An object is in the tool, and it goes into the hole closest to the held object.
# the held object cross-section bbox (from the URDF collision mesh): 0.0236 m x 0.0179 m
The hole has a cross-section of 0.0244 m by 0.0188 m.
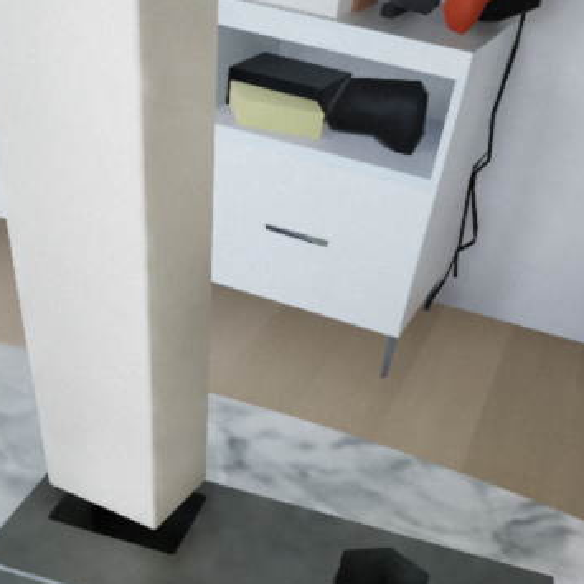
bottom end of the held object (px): (129, 482)
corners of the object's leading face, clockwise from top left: (48, 485), (105, 437), (207, 479), (155, 532)
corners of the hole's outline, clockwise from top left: (90, 463), (208, 496), (173, 555), (46, 518)
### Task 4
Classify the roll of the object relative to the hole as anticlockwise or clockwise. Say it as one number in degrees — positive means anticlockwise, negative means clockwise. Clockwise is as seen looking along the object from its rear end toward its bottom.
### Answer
-12
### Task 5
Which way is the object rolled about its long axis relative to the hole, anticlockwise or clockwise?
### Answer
clockwise
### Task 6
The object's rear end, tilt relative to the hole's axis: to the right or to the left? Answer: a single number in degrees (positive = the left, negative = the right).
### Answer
3
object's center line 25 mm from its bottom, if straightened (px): (127, 354)
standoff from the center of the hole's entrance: 2.5 mm
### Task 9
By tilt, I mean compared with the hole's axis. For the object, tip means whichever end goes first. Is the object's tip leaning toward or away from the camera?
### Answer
It's leaning away from the camera.
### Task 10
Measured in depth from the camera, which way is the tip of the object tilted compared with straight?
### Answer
Away from the camera
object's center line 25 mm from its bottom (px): (120, 356)
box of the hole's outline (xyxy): [46, 463, 208, 555]
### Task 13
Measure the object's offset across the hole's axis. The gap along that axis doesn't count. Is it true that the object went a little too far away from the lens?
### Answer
Yes
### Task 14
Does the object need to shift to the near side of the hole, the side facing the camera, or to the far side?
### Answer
near
